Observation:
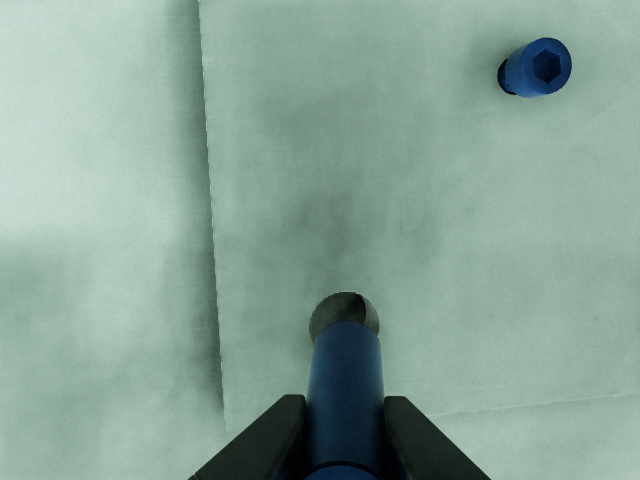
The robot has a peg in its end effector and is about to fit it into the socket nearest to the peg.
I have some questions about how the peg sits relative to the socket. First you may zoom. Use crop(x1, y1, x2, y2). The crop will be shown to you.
crop(220, 220, 480, 480)
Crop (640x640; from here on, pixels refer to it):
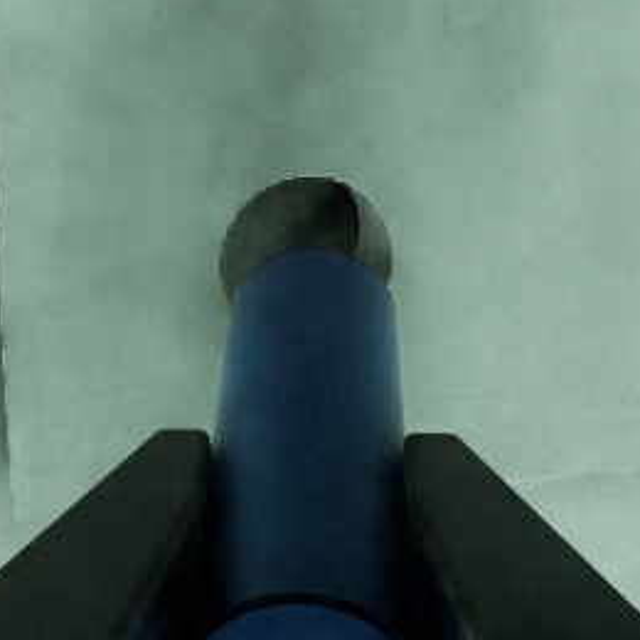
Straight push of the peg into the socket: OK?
Not yet. Tilt the peg's rear end 12° to the right and 13° toward the top of the picture, pivoting on its leading end. Move the peg 0.0042 m toward the top of the picture. Then guide it straight in.
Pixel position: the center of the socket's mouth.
[307, 262]
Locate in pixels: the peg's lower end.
[312, 317]
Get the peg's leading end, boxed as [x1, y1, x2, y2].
[230, 243, 395, 389]
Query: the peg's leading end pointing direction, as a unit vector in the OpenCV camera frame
[0.06, -0.33, 0.94]
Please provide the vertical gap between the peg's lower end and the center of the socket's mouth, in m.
0.0049
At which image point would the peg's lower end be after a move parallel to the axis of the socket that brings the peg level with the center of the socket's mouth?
[302, 303]
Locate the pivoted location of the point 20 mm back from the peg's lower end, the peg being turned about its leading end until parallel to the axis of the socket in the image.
[362, 387]
